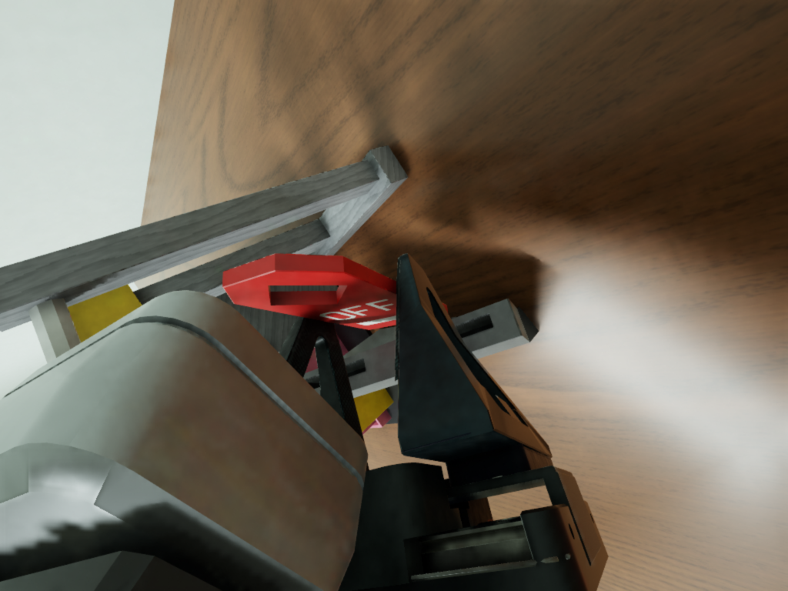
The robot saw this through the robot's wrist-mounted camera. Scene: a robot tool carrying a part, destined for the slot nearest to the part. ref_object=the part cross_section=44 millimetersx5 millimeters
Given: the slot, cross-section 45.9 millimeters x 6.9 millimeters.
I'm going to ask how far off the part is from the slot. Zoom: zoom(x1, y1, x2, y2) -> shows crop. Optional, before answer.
zoom(140, 100, 580, 540)
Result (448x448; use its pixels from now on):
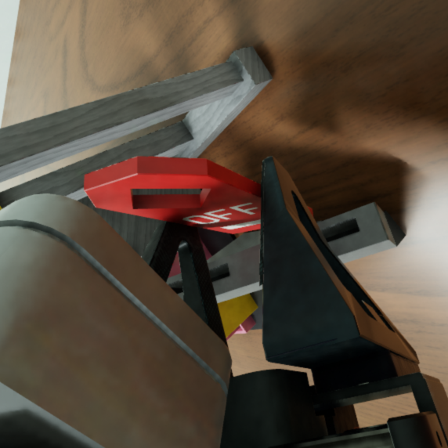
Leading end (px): (270, 221)
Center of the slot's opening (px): (309, 240)
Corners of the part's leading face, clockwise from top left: (232, 224), (312, 208), (313, 218), (232, 234)
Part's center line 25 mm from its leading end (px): (244, 214)
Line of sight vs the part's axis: 28 degrees
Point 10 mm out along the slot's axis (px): (302, 237)
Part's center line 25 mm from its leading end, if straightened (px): (245, 211)
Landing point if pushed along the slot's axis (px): (273, 222)

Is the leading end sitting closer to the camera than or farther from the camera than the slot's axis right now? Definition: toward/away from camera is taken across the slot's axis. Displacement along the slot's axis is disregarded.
Farther

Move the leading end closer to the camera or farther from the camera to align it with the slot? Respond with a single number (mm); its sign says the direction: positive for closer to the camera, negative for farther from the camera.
21.3

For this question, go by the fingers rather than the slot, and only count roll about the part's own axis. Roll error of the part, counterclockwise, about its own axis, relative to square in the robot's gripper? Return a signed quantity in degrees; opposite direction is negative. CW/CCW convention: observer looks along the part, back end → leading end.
-12

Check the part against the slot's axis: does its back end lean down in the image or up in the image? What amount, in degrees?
3 degrees down

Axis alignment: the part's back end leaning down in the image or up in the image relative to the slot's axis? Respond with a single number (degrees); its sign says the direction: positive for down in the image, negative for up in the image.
3

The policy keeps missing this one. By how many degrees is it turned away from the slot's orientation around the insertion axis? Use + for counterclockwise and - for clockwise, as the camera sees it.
-10°

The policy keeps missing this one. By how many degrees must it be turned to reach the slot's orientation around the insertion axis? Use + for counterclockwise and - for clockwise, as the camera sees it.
10°

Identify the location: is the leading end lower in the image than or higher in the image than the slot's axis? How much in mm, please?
1.1 mm higher

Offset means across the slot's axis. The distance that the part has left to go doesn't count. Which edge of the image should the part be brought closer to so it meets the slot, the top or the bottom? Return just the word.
bottom
